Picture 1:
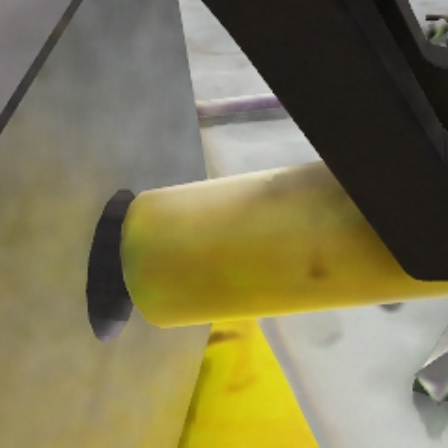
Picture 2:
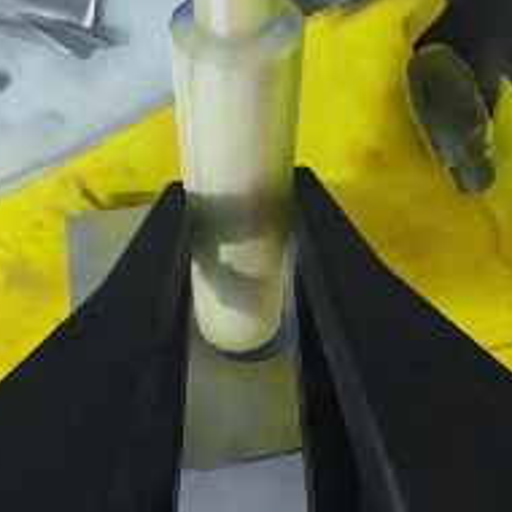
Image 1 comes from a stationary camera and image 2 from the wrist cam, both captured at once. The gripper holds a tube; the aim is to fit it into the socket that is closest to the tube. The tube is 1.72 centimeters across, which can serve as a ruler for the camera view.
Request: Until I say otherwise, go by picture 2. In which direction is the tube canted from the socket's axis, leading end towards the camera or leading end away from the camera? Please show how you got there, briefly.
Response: If it were straight, the tube would be seen about 45° from end-on
It's seen about 28° from end-on
Its back end leans 45 - 28 = 17° towards the camera, so its leading end points away from the camera
Final answer: Away

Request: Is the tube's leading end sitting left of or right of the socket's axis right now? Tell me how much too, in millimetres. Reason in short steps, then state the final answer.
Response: Leading end at [238, 315], socket at [248, 329]
Gap along the axis ≈ 4.0 mm
Pushed straight in, it lands at [238, 329]
Its miss has a component of 10.2 px left
Scale that way ≈ 4.76 px/mm
Offset = 10.2 / 4.76 = 2.1 mm
Final answer: Left, 2.1 mm

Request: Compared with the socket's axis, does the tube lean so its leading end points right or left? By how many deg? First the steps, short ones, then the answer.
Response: Leading end at [238, 315]
50 mm back along its center line: [238, 161]
If it were straight, that would be at [234, 101]
The difference has a component of 4.0 px right
At about 6.24 px/mm, that's 4.0 / 6.24 = 0.6 mm
Its back end leans asin(0.6 / 50) = 1° that way, so its leading end points left
Final answer: Left, 1°
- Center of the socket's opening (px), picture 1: [117, 265]
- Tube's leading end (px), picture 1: [154, 259]
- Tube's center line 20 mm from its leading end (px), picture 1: [303, 238]
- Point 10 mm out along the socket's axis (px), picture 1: [195, 274]
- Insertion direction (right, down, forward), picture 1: [-0.98, -0.10, 0.15]
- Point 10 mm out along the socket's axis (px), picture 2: [248, 295]
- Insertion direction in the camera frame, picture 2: [0.03, 0.90, 0.43]
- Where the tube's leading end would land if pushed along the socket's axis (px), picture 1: [124, 255]

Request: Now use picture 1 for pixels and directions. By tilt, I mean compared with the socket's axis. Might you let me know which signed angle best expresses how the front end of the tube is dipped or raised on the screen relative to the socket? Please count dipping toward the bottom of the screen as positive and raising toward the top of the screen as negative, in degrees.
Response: +13°
